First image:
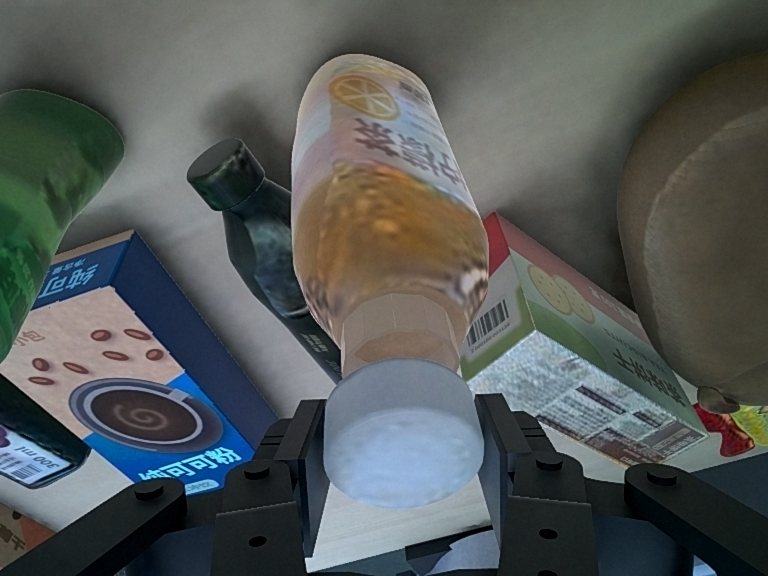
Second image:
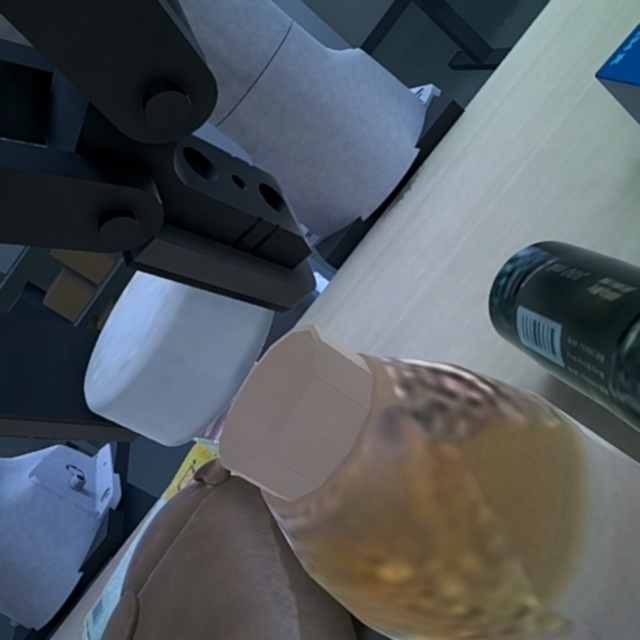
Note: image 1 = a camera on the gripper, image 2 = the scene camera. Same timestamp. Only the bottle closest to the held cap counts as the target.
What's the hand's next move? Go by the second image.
Tilt the held cap's back end 3 degrees up in the image and 4 degrees farther from the camera, pivoting on its leading end. Shift the held cap 1.4 mm down in the image and 1.1 mm farther from the camera. Then slide it straight on.
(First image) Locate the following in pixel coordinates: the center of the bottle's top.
(401, 369)
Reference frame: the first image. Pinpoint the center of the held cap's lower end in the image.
(399, 410)
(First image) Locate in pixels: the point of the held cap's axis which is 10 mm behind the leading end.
(402, 441)
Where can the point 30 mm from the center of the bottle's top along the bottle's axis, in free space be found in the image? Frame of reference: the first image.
(412, 464)
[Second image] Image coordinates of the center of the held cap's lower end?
(215, 352)
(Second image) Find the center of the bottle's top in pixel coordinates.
(266, 393)
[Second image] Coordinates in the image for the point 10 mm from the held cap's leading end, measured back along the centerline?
(171, 328)
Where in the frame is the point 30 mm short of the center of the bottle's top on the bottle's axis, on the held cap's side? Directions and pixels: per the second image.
(138, 313)
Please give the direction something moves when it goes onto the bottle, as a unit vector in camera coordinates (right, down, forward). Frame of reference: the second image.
[0.76, 0.53, 0.37]
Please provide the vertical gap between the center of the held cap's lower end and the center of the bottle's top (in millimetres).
13.8
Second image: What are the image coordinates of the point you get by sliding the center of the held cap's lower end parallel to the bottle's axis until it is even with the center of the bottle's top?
(272, 388)
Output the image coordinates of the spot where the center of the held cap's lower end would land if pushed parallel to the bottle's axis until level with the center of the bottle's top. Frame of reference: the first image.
(394, 370)
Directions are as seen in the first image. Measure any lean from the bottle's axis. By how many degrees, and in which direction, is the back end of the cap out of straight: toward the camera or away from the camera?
5°, toward the camera
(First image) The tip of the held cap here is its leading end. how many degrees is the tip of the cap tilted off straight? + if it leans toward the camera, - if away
-5°
